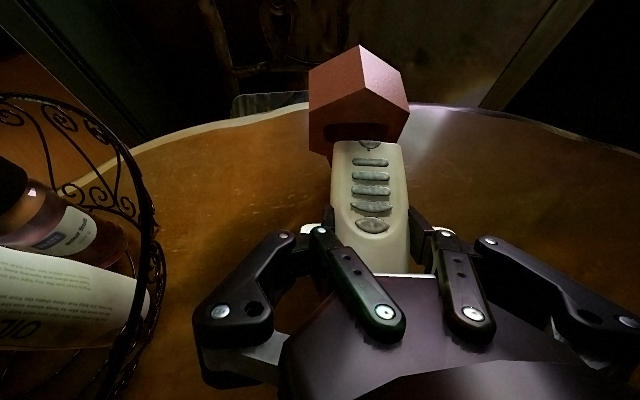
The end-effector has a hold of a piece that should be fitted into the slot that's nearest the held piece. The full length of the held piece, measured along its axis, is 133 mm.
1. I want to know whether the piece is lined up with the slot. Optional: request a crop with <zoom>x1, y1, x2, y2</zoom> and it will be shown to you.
<zoom>230, 80, 460, 310</zoom>
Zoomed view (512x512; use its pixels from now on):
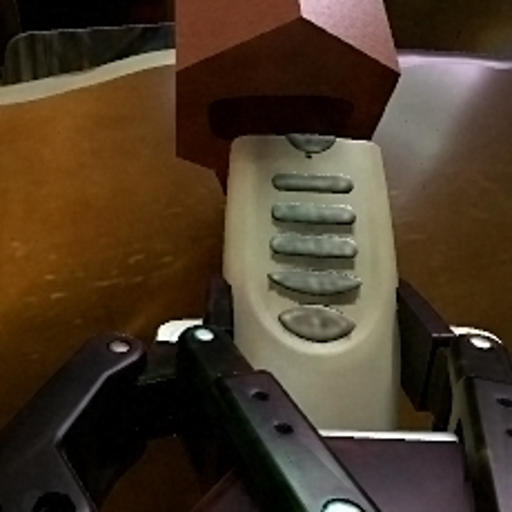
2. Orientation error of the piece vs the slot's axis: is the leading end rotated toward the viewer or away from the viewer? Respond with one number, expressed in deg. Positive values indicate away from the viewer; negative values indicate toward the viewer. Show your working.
Leading end at (302, 152)
50 mm back along its center line: (307, 293)
If it were straight, that would be at (320, 287)
The difference has a component of 4.8 px away from the viewer
At about 1.4 px/mm, that's 4.8 / 1.4 = 3.4 mm
Its tail end leans asin(3.4 / 50) = 4° that way, so its leading end points toward the viewer
Final answer: -4
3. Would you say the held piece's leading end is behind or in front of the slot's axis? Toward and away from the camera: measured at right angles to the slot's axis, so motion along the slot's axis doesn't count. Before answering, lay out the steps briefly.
Leading end at (302, 152), slot at (278, 120)
Gap along the axis ≈ 19.2 mm
Pushed straight in, it lands at (296, 108)
Its miss has a component of 8.7 px toward the viewer
Scale that way ≈ 1.95 px/mm
Offset = 8.7 / 1.95 = 4.5 mm
Final answer: In front
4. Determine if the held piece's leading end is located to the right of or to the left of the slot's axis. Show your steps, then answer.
Leading end at (302, 152), slot at (278, 120)
Gap along the axis ≈ 19.2 mm
Pushed straight in, it lands at (296, 108)
Its miss has a component of 19.1 px to the right
Scale that way ≈ 2.88 px/mm
Offset = 19.1 / 2.88 = 6.6 mm
Final answer: Right
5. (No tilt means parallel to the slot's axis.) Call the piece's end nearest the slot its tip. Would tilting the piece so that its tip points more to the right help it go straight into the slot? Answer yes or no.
no
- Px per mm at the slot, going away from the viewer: 1.9
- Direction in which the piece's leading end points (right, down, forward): [0.04, -0.92, 0.39]
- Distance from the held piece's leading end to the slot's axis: 8.0 mm
